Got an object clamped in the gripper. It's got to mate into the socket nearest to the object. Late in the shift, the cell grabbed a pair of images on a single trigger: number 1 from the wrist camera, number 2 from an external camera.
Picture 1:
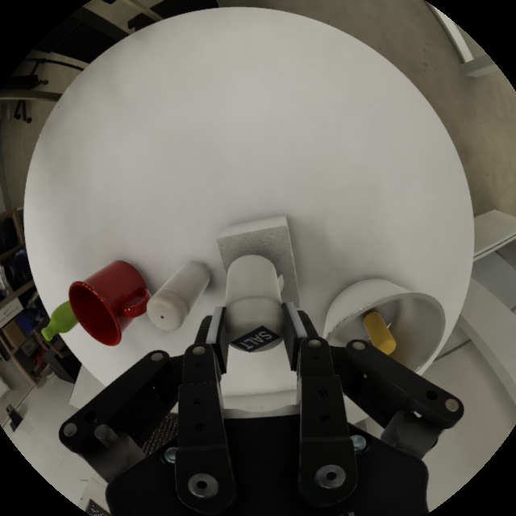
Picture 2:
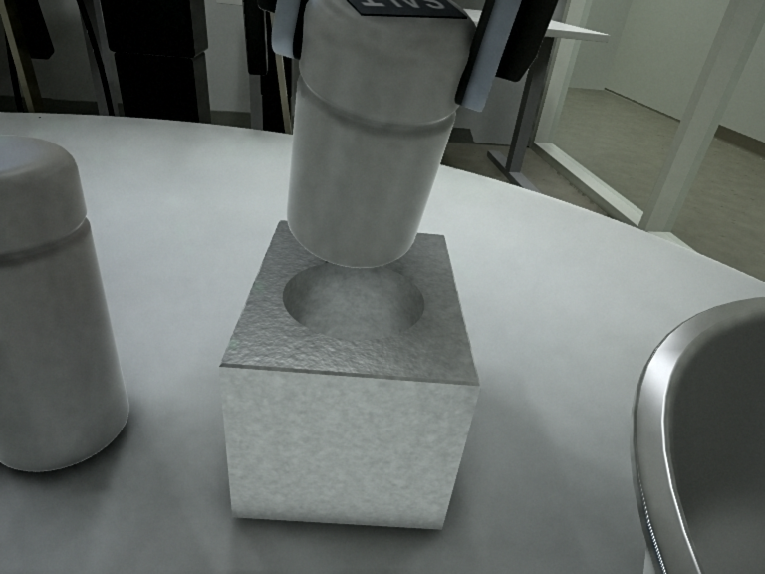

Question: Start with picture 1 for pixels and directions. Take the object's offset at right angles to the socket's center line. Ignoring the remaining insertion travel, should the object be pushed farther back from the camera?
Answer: Yes.
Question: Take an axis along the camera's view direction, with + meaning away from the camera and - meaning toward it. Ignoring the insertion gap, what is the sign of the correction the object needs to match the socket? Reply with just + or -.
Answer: +
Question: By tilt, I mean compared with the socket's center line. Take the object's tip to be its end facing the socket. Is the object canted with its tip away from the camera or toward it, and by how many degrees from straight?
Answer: Tip toward the camera, 11°
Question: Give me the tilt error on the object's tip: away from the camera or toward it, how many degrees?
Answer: Toward the camera, 11°
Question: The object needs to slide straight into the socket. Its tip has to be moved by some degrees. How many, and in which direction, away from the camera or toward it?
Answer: 11 degrees, away from the camera.
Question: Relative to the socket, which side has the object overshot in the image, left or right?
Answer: Left
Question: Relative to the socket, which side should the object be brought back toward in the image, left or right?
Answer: Right
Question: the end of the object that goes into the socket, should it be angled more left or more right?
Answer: right
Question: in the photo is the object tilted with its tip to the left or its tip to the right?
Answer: left
